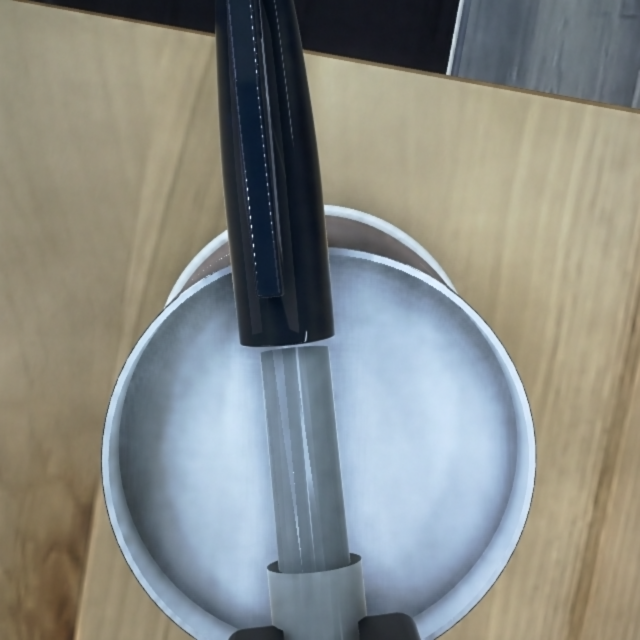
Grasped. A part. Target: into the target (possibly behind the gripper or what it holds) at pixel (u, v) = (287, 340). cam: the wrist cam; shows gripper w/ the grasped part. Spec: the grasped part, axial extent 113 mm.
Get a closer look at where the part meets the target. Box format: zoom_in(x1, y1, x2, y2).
zoom_in(120, 280, 400, 560)
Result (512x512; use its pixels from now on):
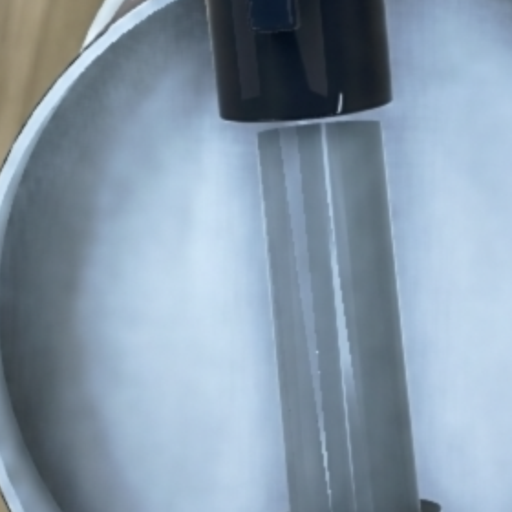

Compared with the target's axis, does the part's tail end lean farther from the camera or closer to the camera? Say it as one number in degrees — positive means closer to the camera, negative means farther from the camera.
+11

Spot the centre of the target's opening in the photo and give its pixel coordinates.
(306, 110)

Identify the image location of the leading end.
(318, 128)

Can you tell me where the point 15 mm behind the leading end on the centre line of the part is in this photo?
(338, 343)

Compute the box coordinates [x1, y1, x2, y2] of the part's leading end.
[255, 120, 382, 136]

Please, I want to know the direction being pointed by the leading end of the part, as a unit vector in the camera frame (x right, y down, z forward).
[-0.10, -0.99, 0.12]

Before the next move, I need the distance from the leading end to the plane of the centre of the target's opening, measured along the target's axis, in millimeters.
1.3

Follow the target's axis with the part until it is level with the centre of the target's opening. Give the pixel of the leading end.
(316, 110)
